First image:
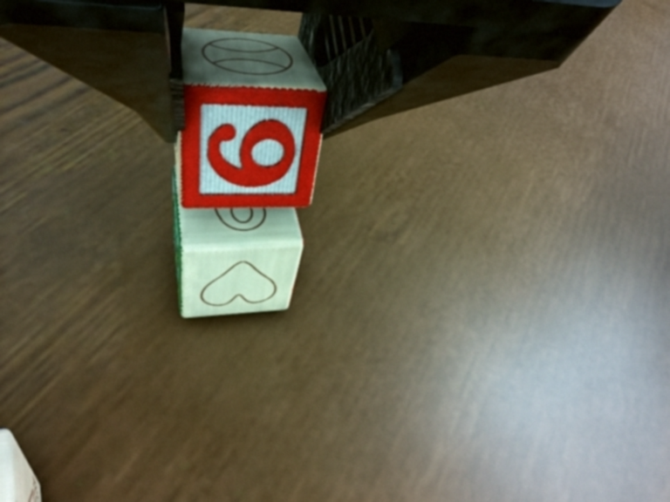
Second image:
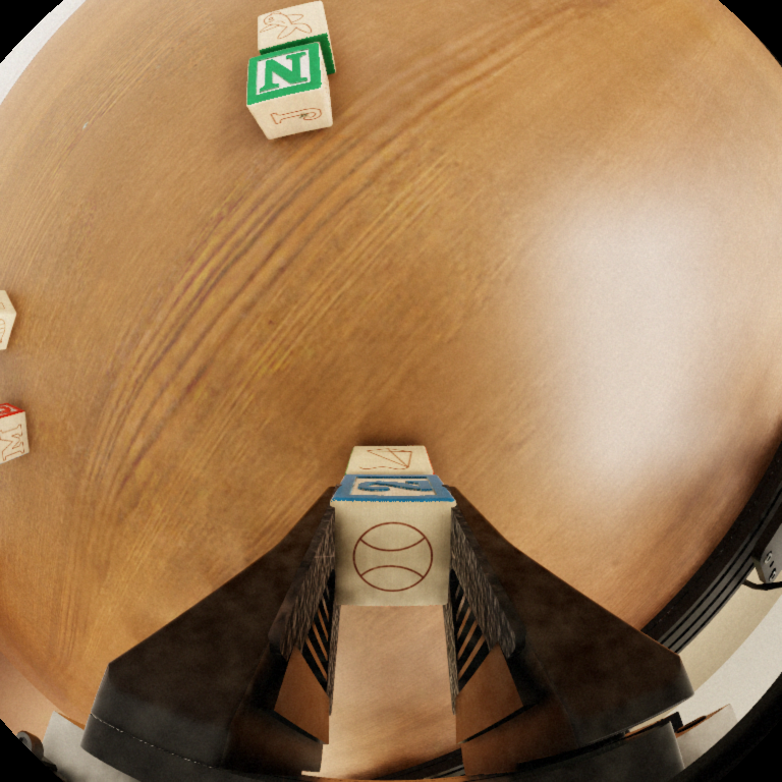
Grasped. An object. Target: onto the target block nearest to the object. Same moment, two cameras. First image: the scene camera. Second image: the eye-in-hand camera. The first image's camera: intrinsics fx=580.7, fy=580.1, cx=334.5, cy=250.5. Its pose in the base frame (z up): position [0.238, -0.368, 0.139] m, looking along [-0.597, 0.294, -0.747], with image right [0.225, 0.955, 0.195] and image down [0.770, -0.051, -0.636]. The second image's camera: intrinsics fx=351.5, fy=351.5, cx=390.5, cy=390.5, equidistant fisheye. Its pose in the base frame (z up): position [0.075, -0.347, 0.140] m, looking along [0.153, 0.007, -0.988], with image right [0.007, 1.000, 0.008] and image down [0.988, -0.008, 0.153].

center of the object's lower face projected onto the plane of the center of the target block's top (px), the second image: (390, 508)
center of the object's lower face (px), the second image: (390, 518)
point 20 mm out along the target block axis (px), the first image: (243, 139)
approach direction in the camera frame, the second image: [-0.01, -0.15, 0.99]
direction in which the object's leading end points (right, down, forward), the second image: [-0.02, 0.03, 1.00]
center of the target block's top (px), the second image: (389, 512)
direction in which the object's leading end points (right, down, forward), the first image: [-0.16, 0.77, 0.62]
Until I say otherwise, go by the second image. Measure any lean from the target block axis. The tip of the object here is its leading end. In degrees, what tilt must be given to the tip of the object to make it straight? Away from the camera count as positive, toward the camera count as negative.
-10°
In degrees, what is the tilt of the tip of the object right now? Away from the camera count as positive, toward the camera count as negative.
+10°
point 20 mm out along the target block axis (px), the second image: (390, 544)
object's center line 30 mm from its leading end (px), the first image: (247, 56)
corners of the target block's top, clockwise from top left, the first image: (172, 161), (284, 160), (305, 242), (179, 249)
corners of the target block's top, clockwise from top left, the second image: (343, 472), (434, 471), (431, 547), (348, 547)
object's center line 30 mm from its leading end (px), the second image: (392, 558)
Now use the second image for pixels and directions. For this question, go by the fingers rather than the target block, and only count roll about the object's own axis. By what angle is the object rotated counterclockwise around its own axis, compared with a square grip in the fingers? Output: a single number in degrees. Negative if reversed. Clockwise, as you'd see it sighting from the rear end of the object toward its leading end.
0
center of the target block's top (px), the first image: (237, 200)
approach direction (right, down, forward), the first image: [-0.20, 0.64, 0.75]
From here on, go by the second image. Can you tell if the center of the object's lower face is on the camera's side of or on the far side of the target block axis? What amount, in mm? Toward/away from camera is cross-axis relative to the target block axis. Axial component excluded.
camera's side, 1.7 mm
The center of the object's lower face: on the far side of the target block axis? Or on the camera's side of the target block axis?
camera's side
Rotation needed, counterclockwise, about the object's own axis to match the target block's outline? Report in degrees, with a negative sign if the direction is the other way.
+1
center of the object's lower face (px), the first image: (239, 174)
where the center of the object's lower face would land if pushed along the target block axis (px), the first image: (237, 195)
